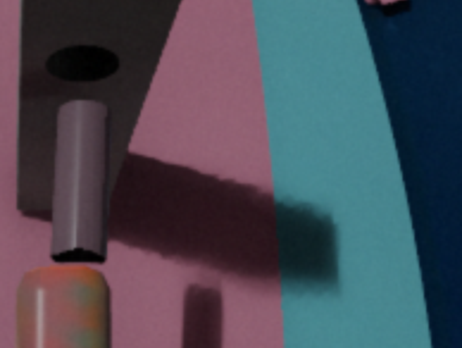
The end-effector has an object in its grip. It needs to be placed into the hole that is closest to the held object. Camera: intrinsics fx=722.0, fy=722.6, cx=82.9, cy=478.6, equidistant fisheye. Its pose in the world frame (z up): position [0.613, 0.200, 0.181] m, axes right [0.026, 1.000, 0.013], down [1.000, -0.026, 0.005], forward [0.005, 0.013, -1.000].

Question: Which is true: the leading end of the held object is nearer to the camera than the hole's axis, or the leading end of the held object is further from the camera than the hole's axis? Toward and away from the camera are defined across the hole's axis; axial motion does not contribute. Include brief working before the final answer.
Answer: Leading end at [85, 111], hole at [82, 64]
Gap along the axis ≈ 7.9 mm
Pushed straight in, it lands at [83, 72]
Its miss has a component of 8.0 px further from the camera
Scale that way ≈ 3.05 px/mm
Offset = 8.0 / 3.05 = 2.6 mm
Final answer: Further

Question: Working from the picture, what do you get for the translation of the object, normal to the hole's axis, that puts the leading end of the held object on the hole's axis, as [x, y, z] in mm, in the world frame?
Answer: [0.0, -0.2, 2.6]

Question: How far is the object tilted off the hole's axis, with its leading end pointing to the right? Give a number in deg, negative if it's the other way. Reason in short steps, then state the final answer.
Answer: Leading end at [85, 111]
30 mm back along its center line: [84, 283]
If it were straight, that would be at [89, 281]
The difference has a component of 5.2 px to the left
At about 6.48 px/mm, that's 5.2 / 6.48 = 0.8 mm
Its back end leans asin(0.8 / 30) = 2° that way, so its leading end points to the right
Final answer: +2

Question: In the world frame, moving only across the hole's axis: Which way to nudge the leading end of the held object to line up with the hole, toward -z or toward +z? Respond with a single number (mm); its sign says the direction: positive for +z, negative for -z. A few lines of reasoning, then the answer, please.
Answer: Move to the right ≈ -0.1 mm, along [0.00, 1.00, 0.03]
Move further from the camera ≈ -2.6 mm, along [0.00, 0.03, -1.00]
z: -0.1 × 0.03 + -2.6 × -1.0 = 2.6 mm
Final answer: +2.6

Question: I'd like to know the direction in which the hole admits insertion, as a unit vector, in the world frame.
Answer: [-1.00, 0.00, 0.00]

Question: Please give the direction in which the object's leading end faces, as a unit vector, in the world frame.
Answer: [-1.00, 0.03, 0.03]

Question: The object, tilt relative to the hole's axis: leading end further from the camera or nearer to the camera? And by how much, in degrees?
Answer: Nearer, 1°

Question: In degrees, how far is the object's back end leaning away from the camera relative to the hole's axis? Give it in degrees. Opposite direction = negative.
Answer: +1
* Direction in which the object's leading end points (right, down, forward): [0.00, -1.00, -0.03]
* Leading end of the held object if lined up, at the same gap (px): [83, 103]
